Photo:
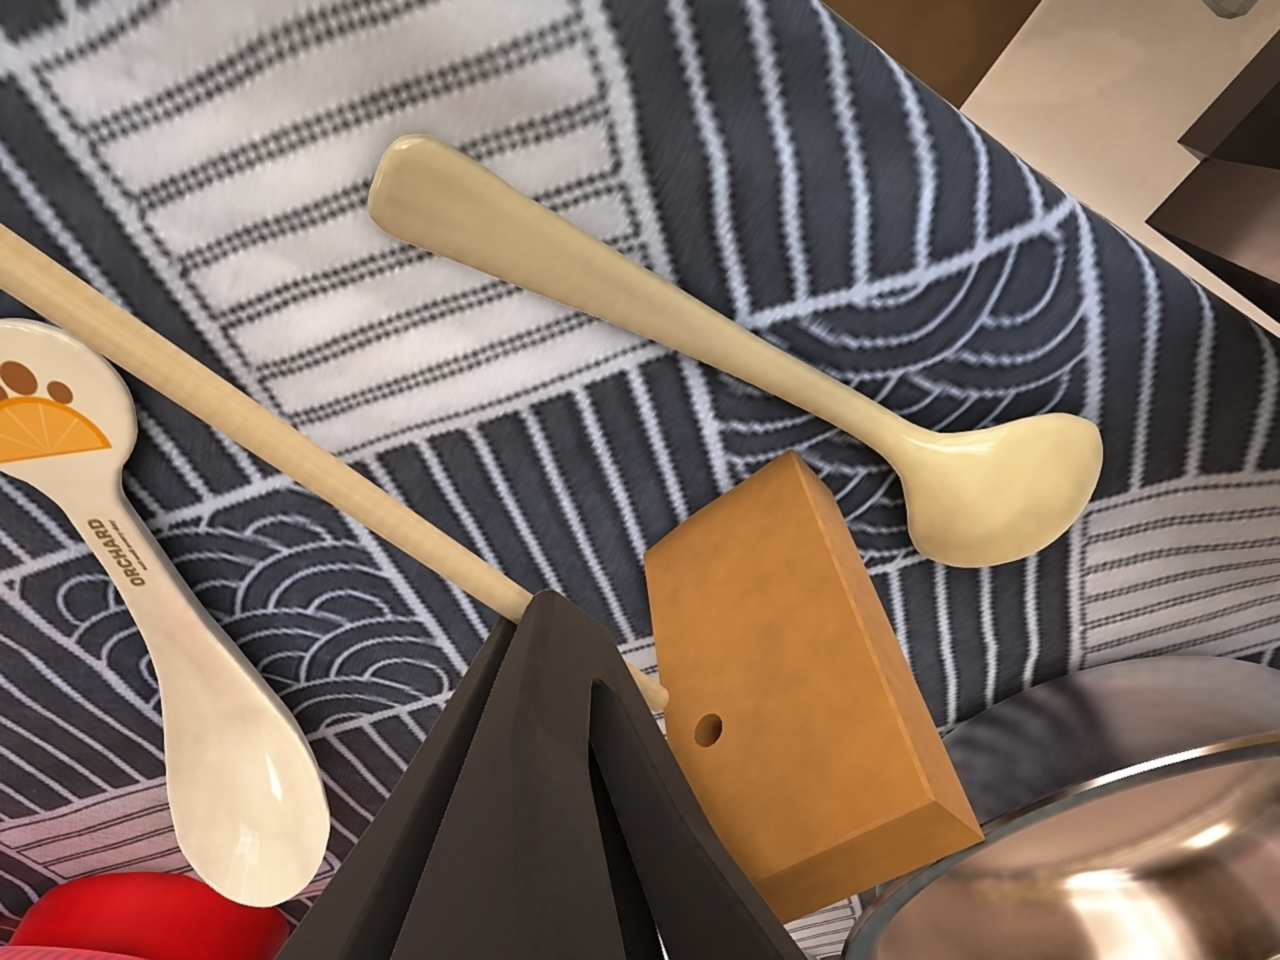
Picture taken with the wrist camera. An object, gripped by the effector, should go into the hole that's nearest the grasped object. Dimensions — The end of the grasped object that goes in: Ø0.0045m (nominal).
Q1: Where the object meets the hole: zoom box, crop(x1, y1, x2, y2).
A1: crop(610, 660, 740, 790)
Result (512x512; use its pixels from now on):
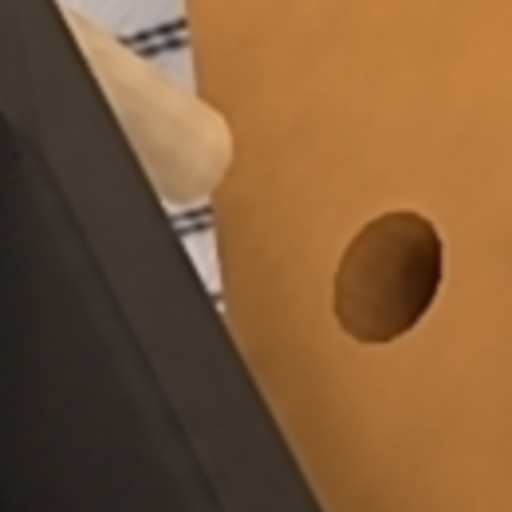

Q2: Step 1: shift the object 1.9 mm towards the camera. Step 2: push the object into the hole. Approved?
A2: No. Swing the object's back end 5 deg away from the camera, pivoting on its leading end. Then make that move, and guide it straight in.
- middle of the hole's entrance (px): (387, 276)
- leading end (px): (197, 162)
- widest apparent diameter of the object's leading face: 106 px
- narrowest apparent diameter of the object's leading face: 75 px
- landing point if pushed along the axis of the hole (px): (356, 267)
